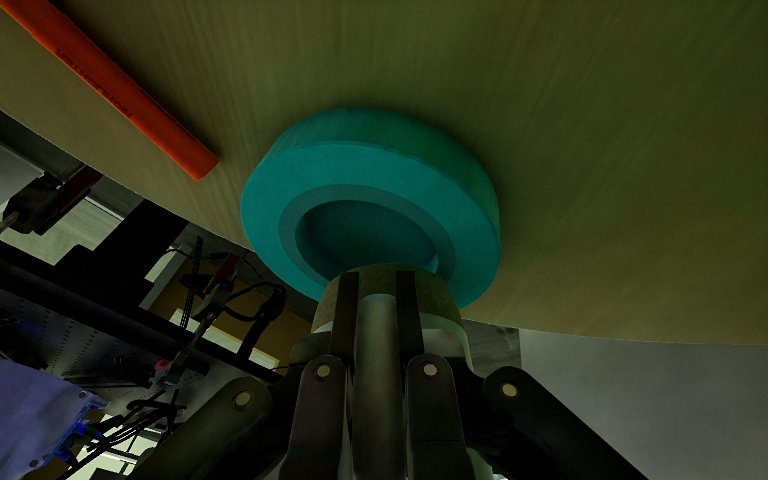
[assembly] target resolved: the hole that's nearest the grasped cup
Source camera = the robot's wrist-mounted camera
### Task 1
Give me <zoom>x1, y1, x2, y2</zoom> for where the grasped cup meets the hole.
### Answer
<zoom>170, 60, 590, 480</zoom>
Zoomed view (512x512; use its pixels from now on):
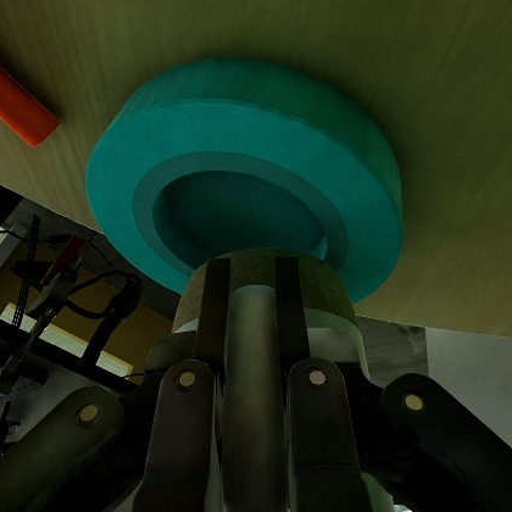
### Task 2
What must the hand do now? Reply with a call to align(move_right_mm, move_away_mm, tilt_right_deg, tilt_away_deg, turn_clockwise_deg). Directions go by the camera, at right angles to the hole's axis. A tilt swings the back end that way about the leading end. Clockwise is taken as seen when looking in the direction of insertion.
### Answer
align(-18.3, -20.9, -13, -2, 0)
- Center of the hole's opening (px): (237, 237)
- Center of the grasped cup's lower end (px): (263, 286)
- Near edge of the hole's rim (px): (250, 174)
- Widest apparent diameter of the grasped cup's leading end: 150 px
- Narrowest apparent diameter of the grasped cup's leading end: 72 px
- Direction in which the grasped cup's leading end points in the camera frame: [-0.03, -0.80, 0.60]
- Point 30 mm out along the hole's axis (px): (221, 290)
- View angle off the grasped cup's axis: 62 degrees
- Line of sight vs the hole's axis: 52 degrees
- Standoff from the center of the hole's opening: 9.8 mm
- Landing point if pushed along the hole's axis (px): (267, 270)
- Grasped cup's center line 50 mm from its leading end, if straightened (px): (241, 385)
